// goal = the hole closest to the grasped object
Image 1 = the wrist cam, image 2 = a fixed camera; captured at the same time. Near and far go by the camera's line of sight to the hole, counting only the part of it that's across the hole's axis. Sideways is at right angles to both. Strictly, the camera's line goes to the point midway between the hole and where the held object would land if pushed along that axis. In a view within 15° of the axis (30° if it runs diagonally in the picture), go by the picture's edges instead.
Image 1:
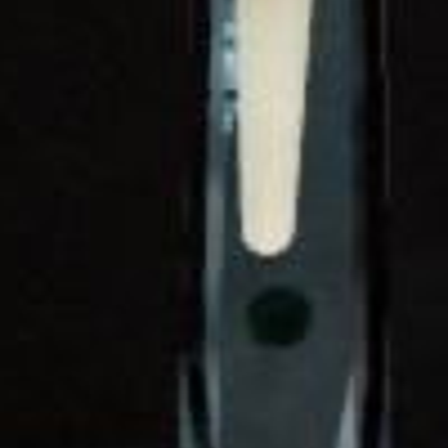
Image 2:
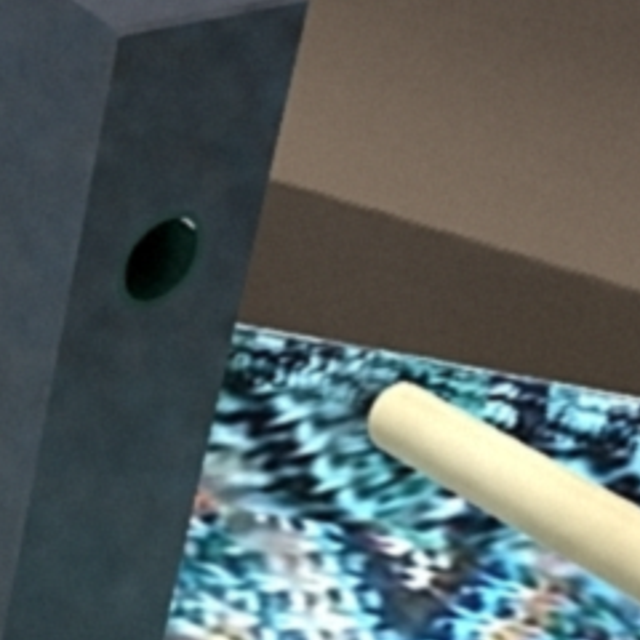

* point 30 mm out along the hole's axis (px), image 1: (268, 214)
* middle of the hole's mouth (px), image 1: (279, 316)
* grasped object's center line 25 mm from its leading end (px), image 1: (269, 175)
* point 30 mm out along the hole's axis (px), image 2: (387, 432)
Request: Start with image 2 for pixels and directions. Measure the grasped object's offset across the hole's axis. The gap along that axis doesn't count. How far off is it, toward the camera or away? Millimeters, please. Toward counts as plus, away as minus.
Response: +1 mm
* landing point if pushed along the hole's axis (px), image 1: (278, 331)
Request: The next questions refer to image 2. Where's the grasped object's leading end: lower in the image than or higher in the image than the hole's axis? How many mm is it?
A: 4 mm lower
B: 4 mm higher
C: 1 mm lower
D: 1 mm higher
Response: D
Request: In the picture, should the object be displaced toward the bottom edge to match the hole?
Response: Yes
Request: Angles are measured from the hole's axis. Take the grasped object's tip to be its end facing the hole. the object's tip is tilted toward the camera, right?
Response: no
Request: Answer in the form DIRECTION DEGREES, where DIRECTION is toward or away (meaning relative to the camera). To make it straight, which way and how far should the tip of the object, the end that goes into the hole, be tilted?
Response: toward 11
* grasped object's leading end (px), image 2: (388, 411)
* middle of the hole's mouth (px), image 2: (161, 259)
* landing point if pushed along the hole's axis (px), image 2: (162, 240)
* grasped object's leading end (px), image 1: (267, 231)
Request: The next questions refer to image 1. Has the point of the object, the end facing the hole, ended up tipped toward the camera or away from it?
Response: Away from it
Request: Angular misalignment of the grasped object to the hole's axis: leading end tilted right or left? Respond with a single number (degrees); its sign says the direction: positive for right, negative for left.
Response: -2
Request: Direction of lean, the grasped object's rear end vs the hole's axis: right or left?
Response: right
